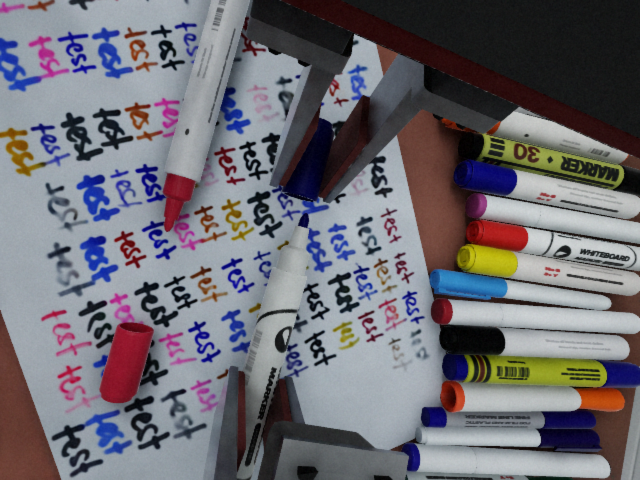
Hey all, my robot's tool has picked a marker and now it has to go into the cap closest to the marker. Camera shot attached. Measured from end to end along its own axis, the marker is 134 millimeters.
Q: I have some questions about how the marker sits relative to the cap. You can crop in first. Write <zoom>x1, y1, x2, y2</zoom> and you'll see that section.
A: <zoom>240, 160, 370, 290</zoom>
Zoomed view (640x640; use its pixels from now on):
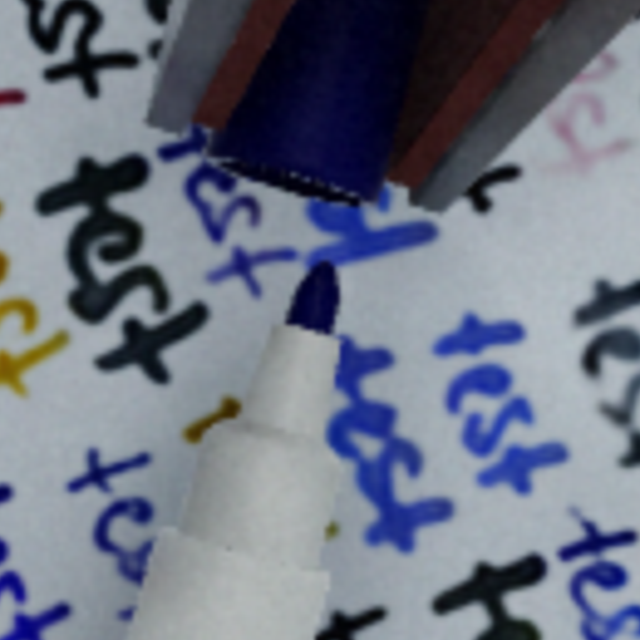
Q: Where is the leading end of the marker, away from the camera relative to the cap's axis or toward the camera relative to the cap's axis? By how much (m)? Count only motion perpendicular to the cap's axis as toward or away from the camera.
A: Can't tell exactly from this view: probably between 0.0140 m toward and 0.0030 m away. I'd look again from closer, or from another side.
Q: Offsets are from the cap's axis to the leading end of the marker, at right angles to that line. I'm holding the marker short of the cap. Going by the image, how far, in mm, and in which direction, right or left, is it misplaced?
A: 5.1 mm, right
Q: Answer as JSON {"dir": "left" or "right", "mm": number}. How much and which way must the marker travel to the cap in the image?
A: {"dir": "left", "mm": 5.1}
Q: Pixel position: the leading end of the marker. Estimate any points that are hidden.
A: (328, 259)
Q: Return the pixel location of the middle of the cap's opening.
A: (289, 183)
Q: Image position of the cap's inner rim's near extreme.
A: (291, 174)
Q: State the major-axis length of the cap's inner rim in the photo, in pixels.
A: 152 px
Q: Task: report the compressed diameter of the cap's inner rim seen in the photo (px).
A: 17 px
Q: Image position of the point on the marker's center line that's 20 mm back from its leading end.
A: (266, 475)
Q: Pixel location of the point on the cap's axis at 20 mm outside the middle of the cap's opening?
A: (231, 398)
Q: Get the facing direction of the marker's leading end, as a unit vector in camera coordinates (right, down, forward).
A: [0.27, -0.96, 0.05]
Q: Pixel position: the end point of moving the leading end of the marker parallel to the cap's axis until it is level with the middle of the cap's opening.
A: (345, 196)
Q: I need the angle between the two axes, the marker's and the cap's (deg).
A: 2.2 deg
